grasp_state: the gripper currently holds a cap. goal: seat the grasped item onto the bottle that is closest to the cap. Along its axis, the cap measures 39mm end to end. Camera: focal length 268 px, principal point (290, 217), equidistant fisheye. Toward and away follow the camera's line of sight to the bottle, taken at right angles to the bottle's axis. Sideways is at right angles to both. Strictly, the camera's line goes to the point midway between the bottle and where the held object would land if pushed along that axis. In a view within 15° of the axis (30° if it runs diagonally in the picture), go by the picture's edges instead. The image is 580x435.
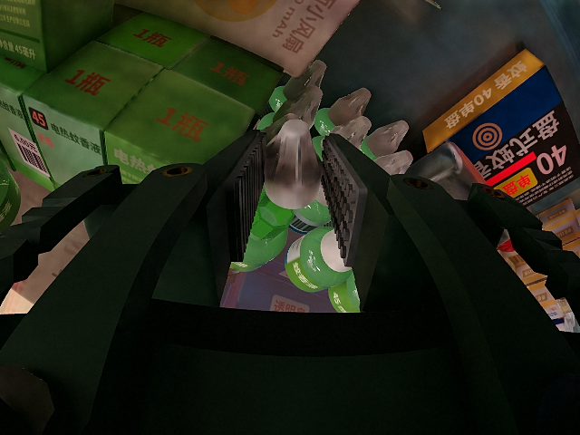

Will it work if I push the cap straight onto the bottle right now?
Not yet. Swing the cap's back end 22° down in the image and 16° away from the camera, pivoting on its leading end. Shift the cap 2.8 mm down in the image and 9.3 mm towards the camera. Then push it straight on.
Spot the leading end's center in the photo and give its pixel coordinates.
(292, 185)
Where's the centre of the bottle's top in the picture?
(275, 209)
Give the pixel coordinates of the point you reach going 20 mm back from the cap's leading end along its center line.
(293, 159)
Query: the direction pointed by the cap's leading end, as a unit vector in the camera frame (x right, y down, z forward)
[-0.03, 0.46, 0.89]
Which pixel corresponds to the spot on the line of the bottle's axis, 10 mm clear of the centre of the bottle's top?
(284, 200)
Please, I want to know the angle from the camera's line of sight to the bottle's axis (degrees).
37
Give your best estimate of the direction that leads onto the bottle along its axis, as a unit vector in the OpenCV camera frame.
[-0.47, 0.39, 0.79]
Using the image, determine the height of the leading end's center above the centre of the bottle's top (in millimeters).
11.1
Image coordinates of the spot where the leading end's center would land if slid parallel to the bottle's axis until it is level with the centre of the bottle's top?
(282, 195)
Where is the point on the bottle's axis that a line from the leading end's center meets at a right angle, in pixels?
(285, 199)
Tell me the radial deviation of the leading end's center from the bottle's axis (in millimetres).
9.7
